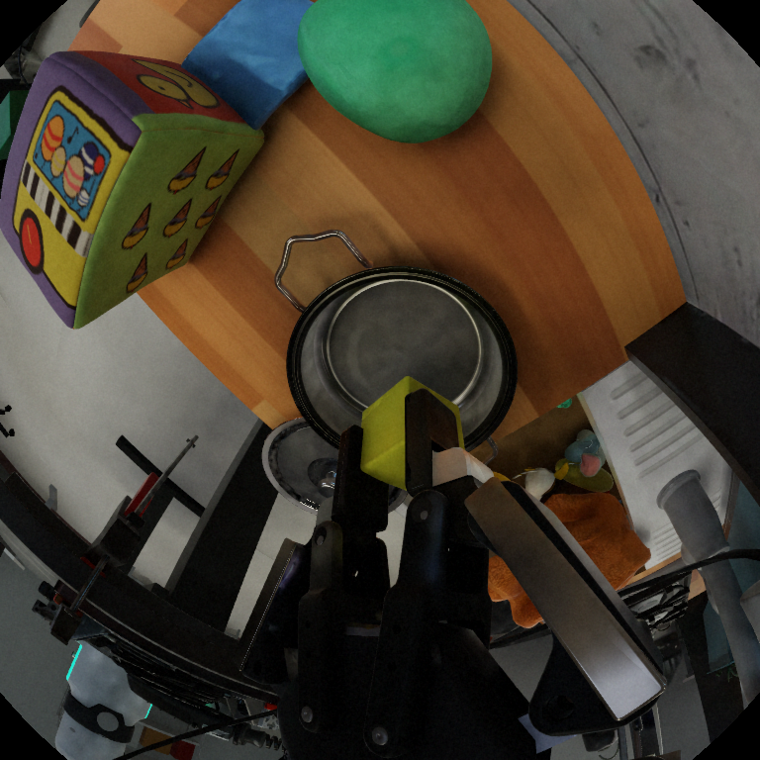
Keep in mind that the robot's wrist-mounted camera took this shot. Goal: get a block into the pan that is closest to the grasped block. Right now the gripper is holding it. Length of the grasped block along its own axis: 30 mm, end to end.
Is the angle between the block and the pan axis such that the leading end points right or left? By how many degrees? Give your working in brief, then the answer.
Leading end at [410, 408]
10 mm back along its center line: [411, 427]
If it were straight, that would be at [409, 423]
The difference has a component of 2.1 px right
At about 2.55 px/mm, that's 2.1 / 2.55 = 0.8 mm
Its back end leans asin(0.8 / 10) = 5° that way, so its leading end points left
So: 5° left
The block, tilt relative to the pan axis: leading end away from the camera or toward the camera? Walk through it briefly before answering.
If it were straight, the block would be seen about 36° from end-on
It's seen about 50° from end-on
Its back end leans 50 - 36 = 14° away from the camera, so its leading end points toward the camera
So: toward
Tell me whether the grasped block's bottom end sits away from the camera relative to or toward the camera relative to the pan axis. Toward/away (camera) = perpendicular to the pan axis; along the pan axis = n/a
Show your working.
Leading end at [410, 408], pan at [399, 385]
Gap along the axis ≈ 7.5 mm
Pushed straight in, it lands at [411, 398]
Its miss has a component of 11.9 px away from the camera
Scale that way ≈ 1.97 px/mm
Offset = 11.9 / 1.97 = 6.0 mm
So: away
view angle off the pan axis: 32°
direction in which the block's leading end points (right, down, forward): [0.04, -0.71, 0.70]
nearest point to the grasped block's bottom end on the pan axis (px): [398, 395]
